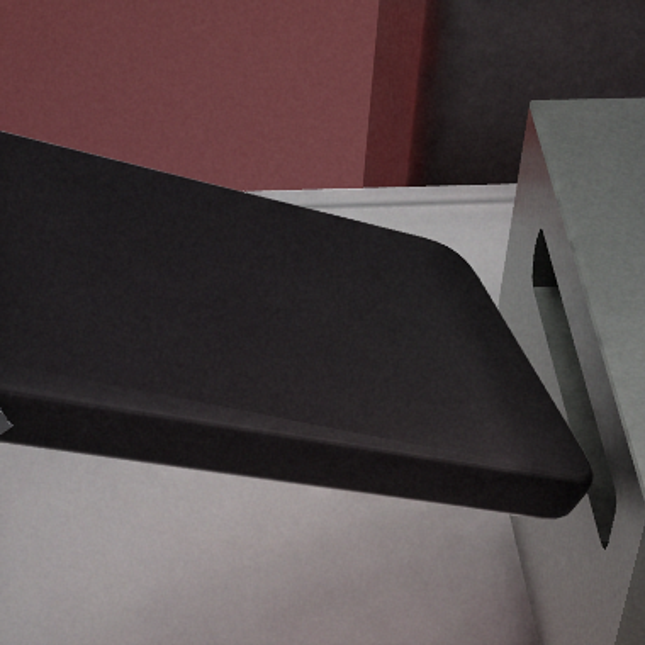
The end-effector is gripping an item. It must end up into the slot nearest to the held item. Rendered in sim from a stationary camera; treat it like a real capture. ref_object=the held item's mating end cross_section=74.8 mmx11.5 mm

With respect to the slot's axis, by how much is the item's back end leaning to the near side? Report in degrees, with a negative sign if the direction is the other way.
+31
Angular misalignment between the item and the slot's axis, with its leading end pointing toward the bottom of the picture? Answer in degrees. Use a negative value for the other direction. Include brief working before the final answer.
Leading end at (519, 378)
50 mm back along its center line: (329, 341)
If it were straight, that would be at (277, 389)
The difference has a component of 44.7 px toward the top of the picture
At about 5.09 px/mm, that's 44.7 / 5.09 = 8.8 mm
Its back end leans asin(8.8 / 50) = 10° that way, so its leading end points toward the bottom of the picture
Final answer: +10
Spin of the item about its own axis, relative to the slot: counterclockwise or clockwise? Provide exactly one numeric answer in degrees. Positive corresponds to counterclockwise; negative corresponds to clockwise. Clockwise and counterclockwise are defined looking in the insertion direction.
+3
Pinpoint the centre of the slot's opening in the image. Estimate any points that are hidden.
(570, 380)
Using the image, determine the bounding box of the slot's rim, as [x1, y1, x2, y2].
[529, 219, 618, 558]
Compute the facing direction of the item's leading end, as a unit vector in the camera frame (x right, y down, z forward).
[0.75, 0.16, 0.64]
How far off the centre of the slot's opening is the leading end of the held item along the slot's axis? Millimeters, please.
10.8 mm
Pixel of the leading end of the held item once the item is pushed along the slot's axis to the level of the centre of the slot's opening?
(570, 376)
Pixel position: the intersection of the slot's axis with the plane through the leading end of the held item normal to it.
(519, 382)
